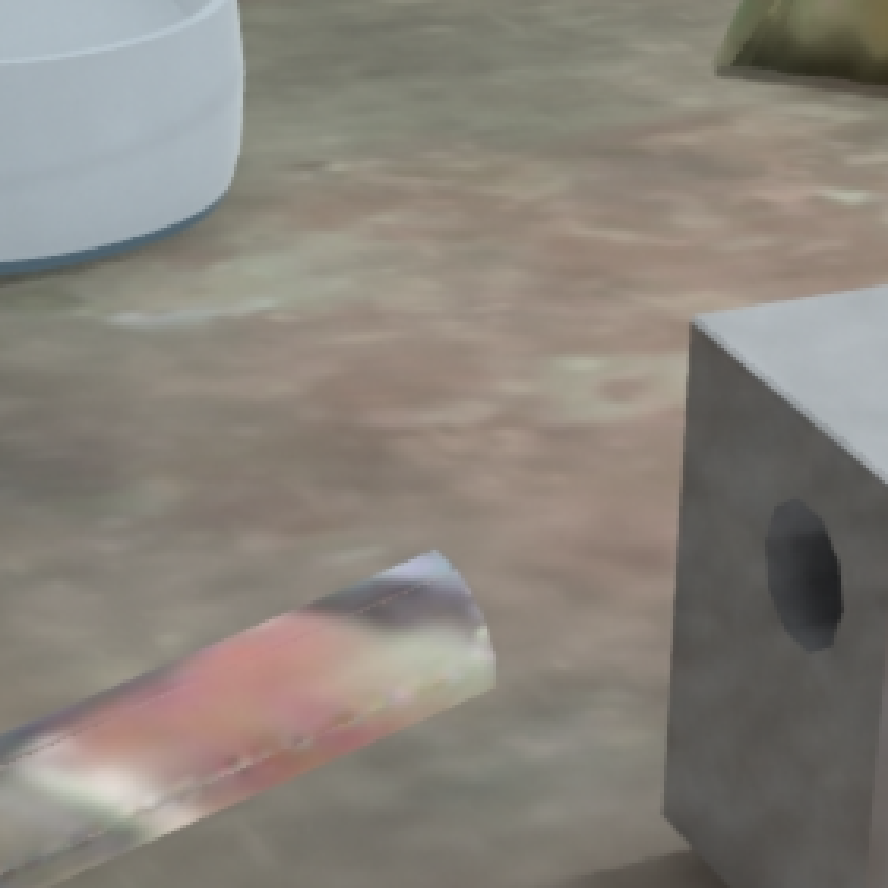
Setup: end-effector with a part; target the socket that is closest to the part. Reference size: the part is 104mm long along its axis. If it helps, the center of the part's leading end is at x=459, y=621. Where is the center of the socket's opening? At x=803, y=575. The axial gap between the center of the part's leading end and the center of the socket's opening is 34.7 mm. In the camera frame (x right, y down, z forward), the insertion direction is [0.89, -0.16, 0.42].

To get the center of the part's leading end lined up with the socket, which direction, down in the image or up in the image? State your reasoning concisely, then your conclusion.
Leading end at x=459, y=621, socket at x=803, y=575
Gap along the axis ≈ 34.7 mm
Pushed straight in, it lands at x=799, y=556
Its miss has a component of 19.6 px up in the image
Scale that way ≈ 10.75 px/mm
Offset = 19.6 / 10.75 = 1.8 mm
=> down

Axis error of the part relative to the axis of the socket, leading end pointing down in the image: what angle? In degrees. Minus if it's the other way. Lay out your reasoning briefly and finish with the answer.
Leading end at x=459, y=621
30 mm back along its center line: x=155, y=753
If it were straight, that would be at x=140, y=681
The difference has a component of 73.7 px down in the image
At about 11.59 px/mm, that's 73.7 / 11.59 = 6.4 mm
Its rear end leans asin(6.4 / 30) = 12° that way, so its leading end points up in the image
=> -12

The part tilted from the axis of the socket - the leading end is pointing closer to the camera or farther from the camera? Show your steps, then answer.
If it were straight, the part would be seen about 68° from end-on
It's seen about 72° from end-on
Its rear end leans 72 - 68 = 4° farther from the camera, so its leading end points closer to the camera
=> closer

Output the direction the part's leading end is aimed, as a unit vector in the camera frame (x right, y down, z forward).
[0.86, -0.37, 0.35]

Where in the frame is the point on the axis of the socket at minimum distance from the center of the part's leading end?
x=462, y=641

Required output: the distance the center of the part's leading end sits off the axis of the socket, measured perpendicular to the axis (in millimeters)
1.8
